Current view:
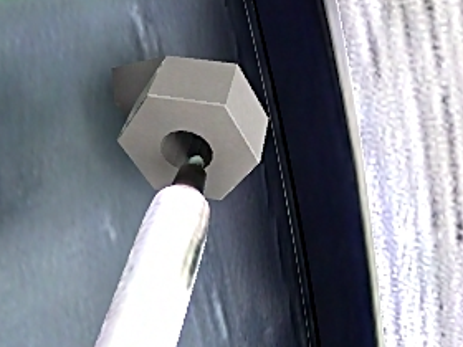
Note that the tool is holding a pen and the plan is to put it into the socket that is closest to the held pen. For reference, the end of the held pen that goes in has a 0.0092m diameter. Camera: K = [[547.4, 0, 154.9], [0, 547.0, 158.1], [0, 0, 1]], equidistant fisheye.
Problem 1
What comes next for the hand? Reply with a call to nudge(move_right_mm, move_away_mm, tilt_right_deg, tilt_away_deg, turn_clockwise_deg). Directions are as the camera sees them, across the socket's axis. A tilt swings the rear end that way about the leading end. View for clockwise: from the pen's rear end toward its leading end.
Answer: nudge(-3.6, -0.8, 0, 0, 0)
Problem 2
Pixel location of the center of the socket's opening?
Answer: (186, 151)
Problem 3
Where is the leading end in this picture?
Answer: (197, 157)
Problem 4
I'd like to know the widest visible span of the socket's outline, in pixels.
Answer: 54 px
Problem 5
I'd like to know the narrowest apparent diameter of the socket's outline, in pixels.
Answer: 38 px
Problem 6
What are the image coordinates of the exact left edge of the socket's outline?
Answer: (160, 142)
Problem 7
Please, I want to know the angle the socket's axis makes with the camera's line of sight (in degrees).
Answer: 44°
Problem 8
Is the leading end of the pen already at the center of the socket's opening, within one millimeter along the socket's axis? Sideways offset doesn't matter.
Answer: Yes
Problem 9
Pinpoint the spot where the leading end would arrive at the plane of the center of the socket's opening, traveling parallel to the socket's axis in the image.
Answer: (197, 157)
